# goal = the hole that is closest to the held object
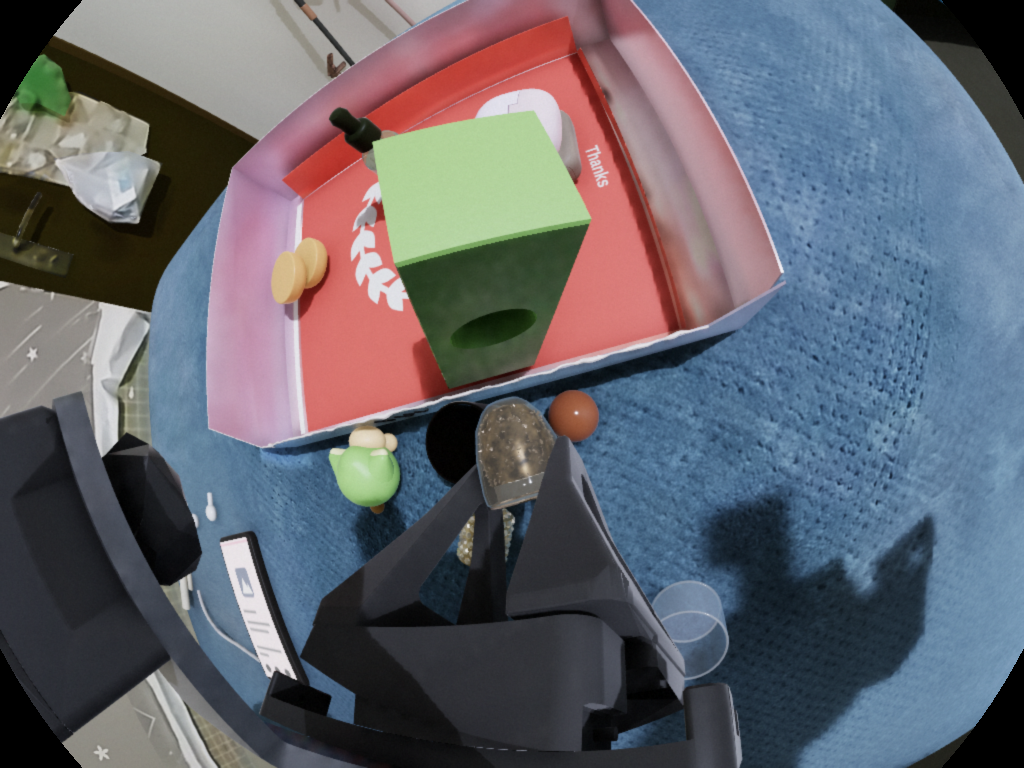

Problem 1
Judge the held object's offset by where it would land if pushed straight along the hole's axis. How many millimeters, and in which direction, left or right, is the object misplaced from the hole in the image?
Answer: 4 mm, left
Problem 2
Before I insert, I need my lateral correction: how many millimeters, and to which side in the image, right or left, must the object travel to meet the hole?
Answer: 4 mm, right
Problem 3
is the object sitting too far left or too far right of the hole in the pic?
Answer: too far left
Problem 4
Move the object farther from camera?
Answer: No
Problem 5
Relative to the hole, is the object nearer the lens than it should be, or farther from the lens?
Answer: Farther
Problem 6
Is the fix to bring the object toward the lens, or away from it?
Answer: Toward the lens, 10 mm.
